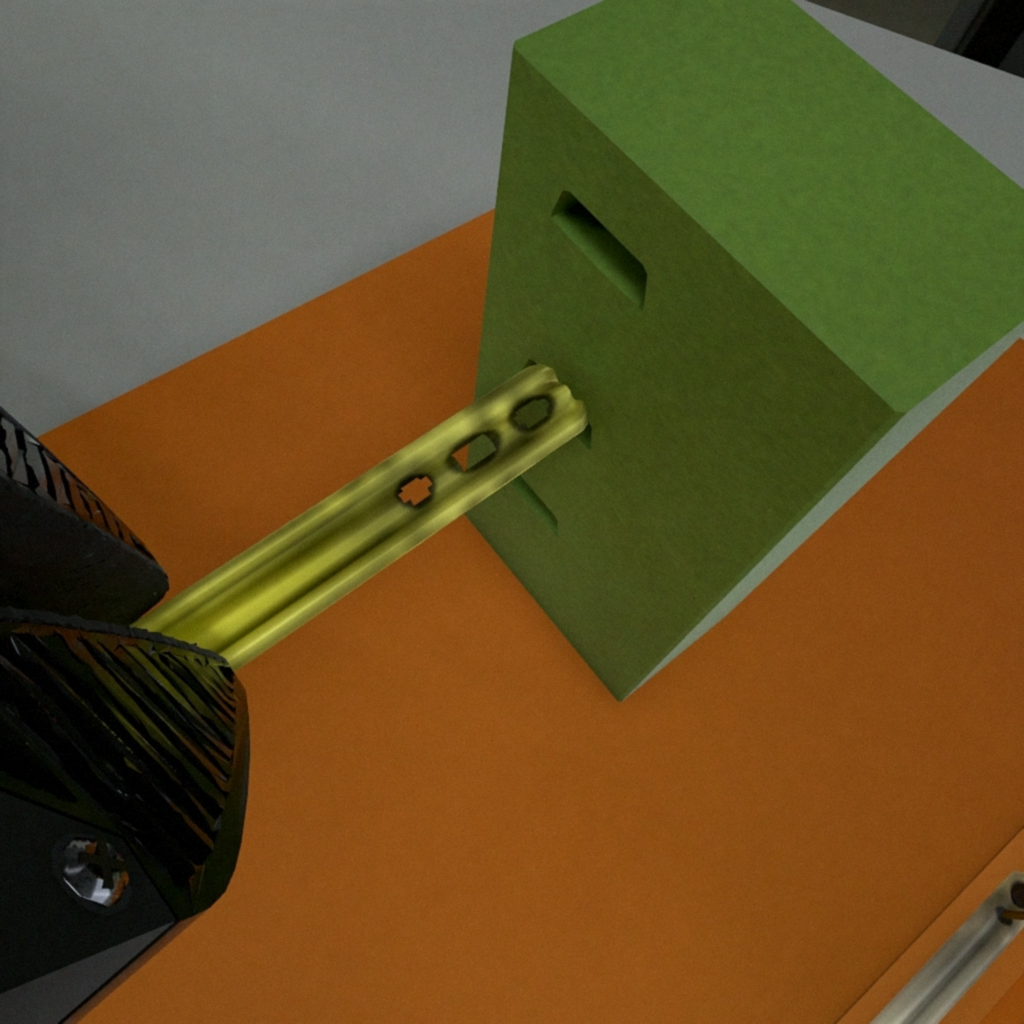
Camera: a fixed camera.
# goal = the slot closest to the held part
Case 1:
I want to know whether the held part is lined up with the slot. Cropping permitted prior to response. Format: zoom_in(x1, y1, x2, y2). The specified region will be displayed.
zoom_in(230, 230, 710, 710)
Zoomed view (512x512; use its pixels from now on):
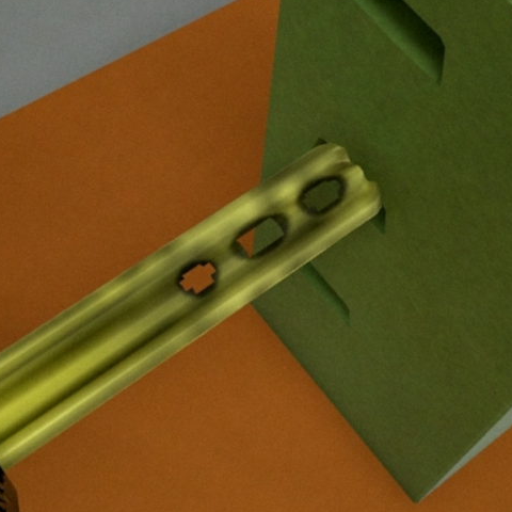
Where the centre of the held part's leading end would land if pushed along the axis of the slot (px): (373,159)
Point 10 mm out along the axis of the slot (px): (299,215)
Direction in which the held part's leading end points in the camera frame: [0.78, -0.55, 0.30]
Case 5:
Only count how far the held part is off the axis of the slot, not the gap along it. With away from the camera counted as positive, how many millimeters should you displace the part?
10.8 mm
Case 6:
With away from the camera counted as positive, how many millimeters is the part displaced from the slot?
-10.8 mm
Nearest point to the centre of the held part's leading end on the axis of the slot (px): (336,191)
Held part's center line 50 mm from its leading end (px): (60,369)
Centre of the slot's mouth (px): (349,183)
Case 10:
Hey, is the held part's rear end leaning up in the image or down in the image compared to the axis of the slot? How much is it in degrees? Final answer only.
Down, 1°
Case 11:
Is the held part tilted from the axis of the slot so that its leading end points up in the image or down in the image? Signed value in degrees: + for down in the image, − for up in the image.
-1
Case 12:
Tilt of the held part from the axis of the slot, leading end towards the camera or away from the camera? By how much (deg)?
Towards, 2°
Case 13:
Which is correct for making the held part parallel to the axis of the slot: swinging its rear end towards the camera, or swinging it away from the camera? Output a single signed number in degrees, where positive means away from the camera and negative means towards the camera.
-2
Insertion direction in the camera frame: [0.78, -0.53, 0.33]
